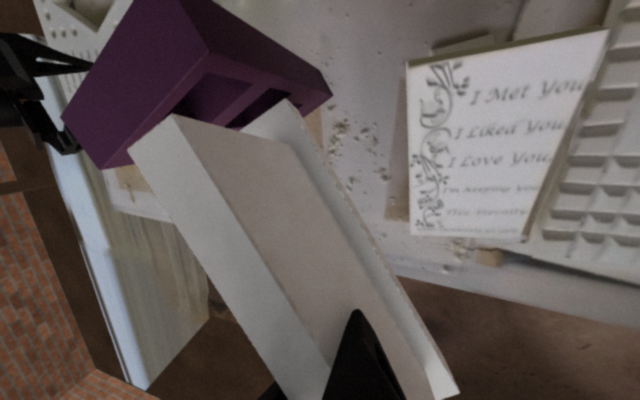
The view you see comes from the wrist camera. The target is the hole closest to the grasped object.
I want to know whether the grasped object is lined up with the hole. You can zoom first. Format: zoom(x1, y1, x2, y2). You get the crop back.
zoom(160, 80, 450, 370)
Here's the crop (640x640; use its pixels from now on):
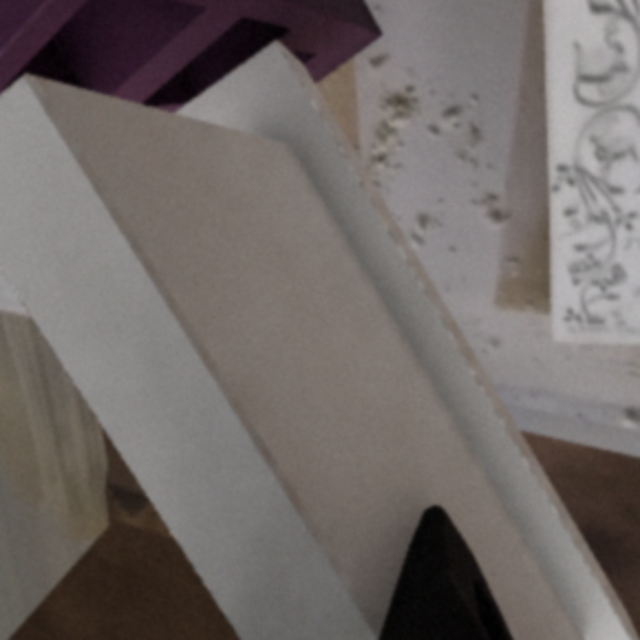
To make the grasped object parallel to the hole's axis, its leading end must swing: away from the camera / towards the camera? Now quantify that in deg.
5° towards
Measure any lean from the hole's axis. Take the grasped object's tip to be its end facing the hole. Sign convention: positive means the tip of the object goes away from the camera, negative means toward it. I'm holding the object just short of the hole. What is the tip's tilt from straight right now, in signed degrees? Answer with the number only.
5
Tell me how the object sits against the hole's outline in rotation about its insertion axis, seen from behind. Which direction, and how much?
Clockwise, 12 degrees
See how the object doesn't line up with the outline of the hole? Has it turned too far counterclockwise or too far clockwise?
clockwise
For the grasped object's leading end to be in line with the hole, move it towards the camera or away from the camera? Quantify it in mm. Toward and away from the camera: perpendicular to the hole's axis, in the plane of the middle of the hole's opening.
Can't tell exactly from this view: probably between 3.0 mm towards and 7.0 mm away. A closer look or another angle would help.
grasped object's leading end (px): (238, 88)
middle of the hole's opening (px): (218, 66)
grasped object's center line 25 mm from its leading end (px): (274, 148)
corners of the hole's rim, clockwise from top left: (137, 106), (242, 16), (292, 28), (199, 102)
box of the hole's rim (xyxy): [137, 16, 292, 106]
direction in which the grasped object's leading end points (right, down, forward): [-0.51, -0.86, -0.06]
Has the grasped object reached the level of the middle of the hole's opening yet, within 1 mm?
no
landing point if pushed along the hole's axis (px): (222, 63)
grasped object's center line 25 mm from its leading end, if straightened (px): (274, 149)
